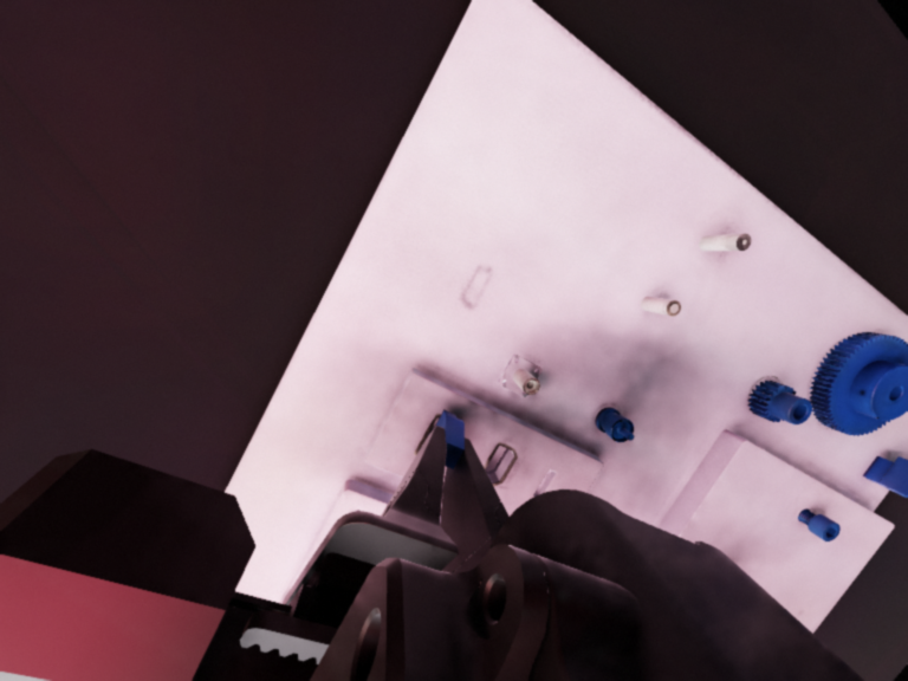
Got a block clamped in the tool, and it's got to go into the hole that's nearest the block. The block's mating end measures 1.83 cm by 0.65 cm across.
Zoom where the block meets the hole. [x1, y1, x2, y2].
[380, 350, 500, 470]
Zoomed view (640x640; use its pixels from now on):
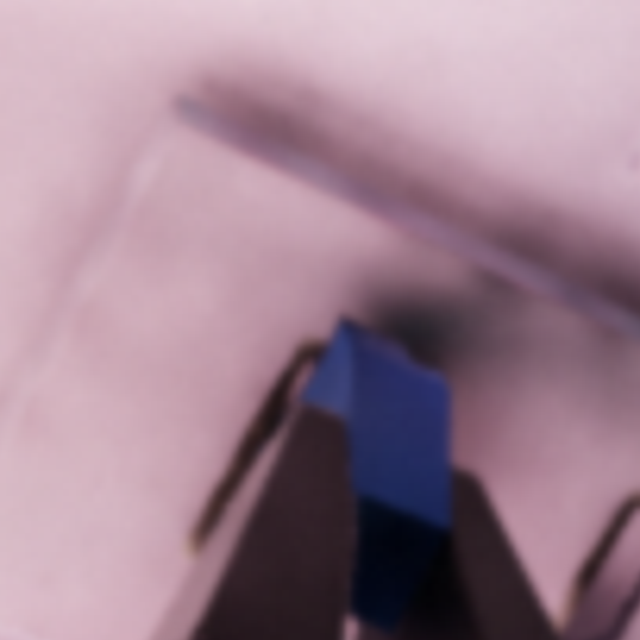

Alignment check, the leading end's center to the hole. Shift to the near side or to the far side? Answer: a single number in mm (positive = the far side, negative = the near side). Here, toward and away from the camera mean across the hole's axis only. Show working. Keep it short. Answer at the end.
Leading end at [326, 416], hole at [299, 467]
Gap along the axis ≈ 0.8 mm
Pushed straight in, it lands at [324, 412]
Its miss has a component of 44.4 px to the near side
Scale that way ≈ 9.99 px/mm
Offset = 44.4 / 9.99 = 4.4 mm
So: 4.4

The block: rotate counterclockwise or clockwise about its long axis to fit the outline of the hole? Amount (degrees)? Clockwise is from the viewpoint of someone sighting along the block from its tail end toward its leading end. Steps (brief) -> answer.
Across its leading end, its midline runs from [294, 403] to [357, 429]
Matched to the hole, that would run from [294, 402] to [357, 430]
So it's rolled about 1° counterclockwise
So: clockwise, 1°

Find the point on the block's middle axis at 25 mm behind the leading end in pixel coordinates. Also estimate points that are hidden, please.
[370, 553]

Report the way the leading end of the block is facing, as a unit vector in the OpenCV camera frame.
[-0.17, -0.20, 0.96]

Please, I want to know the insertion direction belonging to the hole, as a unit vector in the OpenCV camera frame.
[-0.17, -0.22, 0.96]

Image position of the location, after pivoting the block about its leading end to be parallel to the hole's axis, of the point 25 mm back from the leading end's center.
[368, 558]
